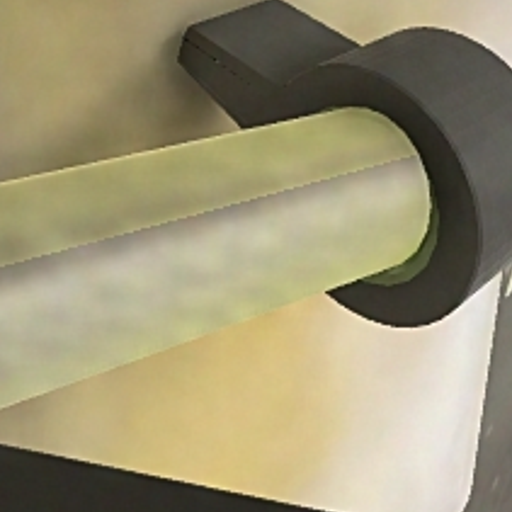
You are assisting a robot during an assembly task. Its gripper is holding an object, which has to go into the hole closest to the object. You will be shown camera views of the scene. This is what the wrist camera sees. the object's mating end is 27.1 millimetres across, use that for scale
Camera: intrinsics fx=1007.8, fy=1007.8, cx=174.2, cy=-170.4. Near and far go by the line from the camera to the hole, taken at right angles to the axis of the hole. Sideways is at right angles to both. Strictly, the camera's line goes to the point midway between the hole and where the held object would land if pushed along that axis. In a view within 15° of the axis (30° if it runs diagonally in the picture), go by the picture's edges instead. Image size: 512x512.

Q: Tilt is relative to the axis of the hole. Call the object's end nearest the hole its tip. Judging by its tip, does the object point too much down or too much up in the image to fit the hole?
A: down
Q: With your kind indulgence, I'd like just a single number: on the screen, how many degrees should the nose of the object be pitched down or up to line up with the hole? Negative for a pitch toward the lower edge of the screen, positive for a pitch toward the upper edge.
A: +10°
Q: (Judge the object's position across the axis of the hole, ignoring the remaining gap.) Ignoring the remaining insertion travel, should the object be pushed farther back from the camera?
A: Yes.
